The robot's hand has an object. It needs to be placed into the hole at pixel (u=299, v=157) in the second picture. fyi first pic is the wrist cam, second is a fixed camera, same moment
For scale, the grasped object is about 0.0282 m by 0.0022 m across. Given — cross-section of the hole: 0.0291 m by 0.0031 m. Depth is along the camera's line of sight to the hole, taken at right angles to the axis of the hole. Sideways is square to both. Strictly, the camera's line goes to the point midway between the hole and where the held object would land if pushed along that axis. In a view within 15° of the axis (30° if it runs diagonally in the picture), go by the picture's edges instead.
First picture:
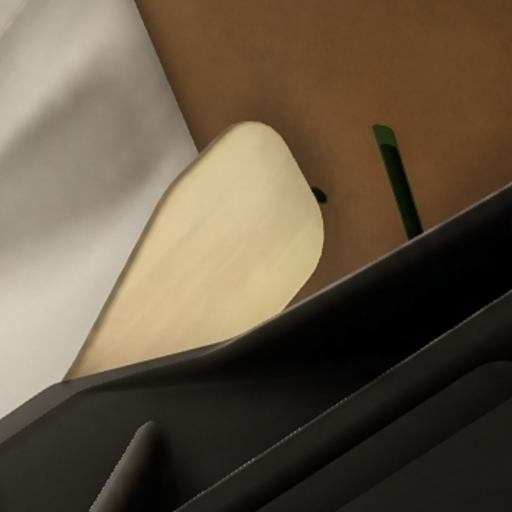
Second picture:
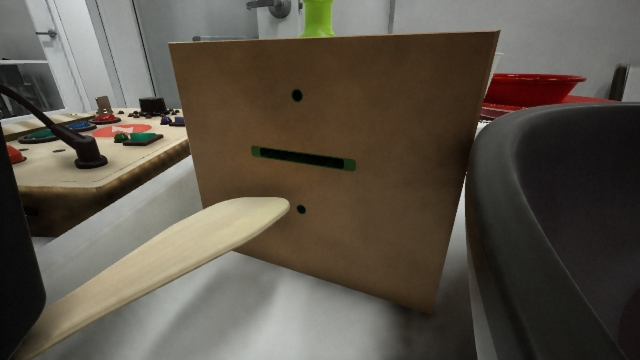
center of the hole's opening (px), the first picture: [410, 219]
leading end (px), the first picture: [298, 171]
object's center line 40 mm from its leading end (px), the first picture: [141, 344]
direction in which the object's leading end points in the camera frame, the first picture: [0.64, -0.58, 0.51]
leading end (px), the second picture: [262, 199]
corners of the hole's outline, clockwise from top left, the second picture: [259, 147], [344, 159], [343, 169], [260, 156]
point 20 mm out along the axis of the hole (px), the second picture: [262, 182]
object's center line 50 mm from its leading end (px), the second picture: [82, 307]
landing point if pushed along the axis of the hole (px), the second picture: [273, 191]
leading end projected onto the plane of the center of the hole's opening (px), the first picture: [321, 149]
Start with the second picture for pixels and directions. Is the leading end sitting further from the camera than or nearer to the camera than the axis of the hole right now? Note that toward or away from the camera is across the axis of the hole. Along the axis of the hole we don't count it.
further
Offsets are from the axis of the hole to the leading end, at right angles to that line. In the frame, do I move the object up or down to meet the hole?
up
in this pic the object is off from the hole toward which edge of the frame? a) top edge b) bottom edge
b
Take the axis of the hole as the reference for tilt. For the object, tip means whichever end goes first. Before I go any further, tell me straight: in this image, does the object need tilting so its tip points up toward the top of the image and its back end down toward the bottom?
Yes
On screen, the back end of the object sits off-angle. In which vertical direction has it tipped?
Up
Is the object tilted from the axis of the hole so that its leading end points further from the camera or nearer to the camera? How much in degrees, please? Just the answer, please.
further, 3°
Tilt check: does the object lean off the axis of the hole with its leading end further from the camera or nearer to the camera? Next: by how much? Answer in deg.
further, 3°
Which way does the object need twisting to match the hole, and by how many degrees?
Clockwise, 11°
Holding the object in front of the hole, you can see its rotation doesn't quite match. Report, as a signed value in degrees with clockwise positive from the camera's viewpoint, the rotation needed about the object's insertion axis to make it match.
+11 degrees
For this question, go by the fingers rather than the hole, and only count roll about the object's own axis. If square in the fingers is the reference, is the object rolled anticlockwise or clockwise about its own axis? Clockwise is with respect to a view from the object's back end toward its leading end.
clockwise
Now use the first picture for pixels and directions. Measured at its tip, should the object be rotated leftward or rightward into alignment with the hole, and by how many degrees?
Rightward, 3°
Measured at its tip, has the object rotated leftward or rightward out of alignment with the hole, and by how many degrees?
Leftward, 3°
